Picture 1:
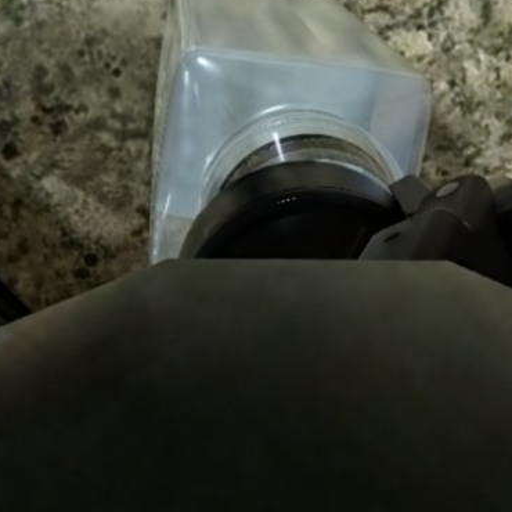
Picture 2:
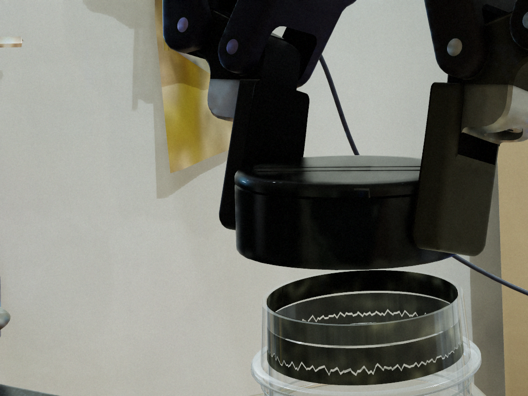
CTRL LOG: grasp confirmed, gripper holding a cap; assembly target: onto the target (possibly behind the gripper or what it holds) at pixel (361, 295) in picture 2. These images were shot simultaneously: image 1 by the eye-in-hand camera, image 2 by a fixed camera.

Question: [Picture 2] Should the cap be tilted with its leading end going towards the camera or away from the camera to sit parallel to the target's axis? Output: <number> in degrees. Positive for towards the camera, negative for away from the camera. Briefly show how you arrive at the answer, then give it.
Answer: Leading end at (349, 247)
10 mm back along its center line: (348, 206)
If it were straight, that would be at (346, 207)
The difference has a component of 0.5 px away from the camera
At about 0.9 px/mm, that's 0.5 / 0.9 = 0.6 mm
Its rear end leans asin(0.6 / 10) = 3° that way, so its leading end points towards the camera
So: -3

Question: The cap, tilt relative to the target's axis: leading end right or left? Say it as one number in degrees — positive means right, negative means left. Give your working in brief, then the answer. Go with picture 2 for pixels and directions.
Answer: Leading end at (349, 247)
10 mm back along its center line: (348, 206)
If it were straight, that would be at (346, 207)
The difference has a component of 1.8 px right
At about 4.16 px/mm, that's 1.8 / 4.16 = 0.4 mm
Its rear end leans asin(0.4 / 10) = 2° that way, so its leading end points left
So: -2

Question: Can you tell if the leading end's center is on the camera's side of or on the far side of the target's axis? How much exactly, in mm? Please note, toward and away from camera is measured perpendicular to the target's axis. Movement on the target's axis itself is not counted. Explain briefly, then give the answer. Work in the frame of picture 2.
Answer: Picture 2: leading end at (349, 247), target at (361, 295)
Picture 1: leading end at (300, 277), target at (315, 250)
Let g be the gap along the axis, d the offset away from picture 2's camera, and s the offset to the right in picture 2
s ≈ -2.5 mm
In picture 2 it looks 11.7 mm out along the axis: 0.96 g + 0.28 d = 11.7
In picture 1 it looks -5.3 mm across the axis (right is positive): -0.73 d + 0.68 s = -5.3
Solving: g = 10.7 mm, d = 4.9 mm
So: far side, 4.9 mm
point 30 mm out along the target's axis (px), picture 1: (344, 325)
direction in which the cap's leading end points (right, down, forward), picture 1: [-0.11, -0.21, 0.97]
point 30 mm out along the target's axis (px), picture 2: (355, 173)
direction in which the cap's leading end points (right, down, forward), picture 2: [0.02, 0.99, 0.15]
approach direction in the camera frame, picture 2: [0.07, 0.98, 0.21]
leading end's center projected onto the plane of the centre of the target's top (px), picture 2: (351, 290)
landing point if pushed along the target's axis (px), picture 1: (292, 253)
